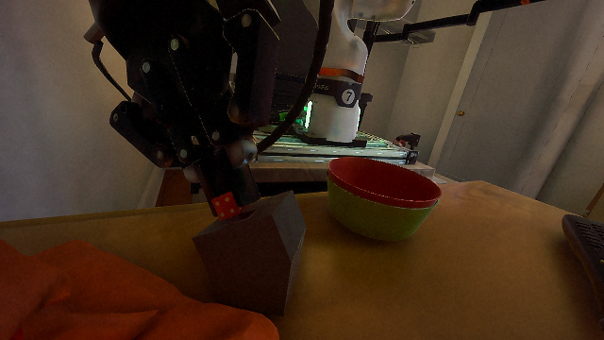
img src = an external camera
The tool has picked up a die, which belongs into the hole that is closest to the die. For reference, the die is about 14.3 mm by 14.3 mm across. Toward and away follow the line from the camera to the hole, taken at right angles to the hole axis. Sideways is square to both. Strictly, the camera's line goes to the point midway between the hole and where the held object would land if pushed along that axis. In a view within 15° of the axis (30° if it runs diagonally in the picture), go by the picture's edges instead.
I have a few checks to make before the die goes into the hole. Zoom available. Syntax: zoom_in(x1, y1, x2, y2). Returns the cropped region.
zoom_in(190, 150, 290, 250)
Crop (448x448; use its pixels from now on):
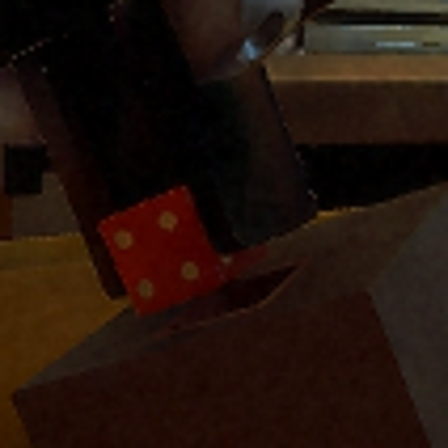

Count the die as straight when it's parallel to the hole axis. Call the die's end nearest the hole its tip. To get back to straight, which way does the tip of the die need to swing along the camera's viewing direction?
Away from the camera

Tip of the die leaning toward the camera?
Yes

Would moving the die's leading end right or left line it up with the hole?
Right

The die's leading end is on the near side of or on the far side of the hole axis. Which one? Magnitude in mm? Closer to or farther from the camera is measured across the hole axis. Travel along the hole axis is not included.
Can't tell exactly from this view: somewhere between 3 mm to the near side and 8 mm to the far side. A closer look or another angle would help.

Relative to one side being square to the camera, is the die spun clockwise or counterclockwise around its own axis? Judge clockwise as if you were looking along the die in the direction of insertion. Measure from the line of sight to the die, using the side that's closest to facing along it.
Clockwise
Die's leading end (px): x=207, y=286
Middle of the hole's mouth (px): x=237, y=295
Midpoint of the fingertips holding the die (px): x=217, y=255
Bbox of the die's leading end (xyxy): [137, 254, 272, 320]
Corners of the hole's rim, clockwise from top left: x=165, y=331, x=217, y=287, x=304, y=261, x=259, y=304
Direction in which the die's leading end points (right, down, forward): [0.39, 0.92, 0.03]
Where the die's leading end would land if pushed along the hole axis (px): x=214, y=303
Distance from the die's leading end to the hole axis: 4 mm
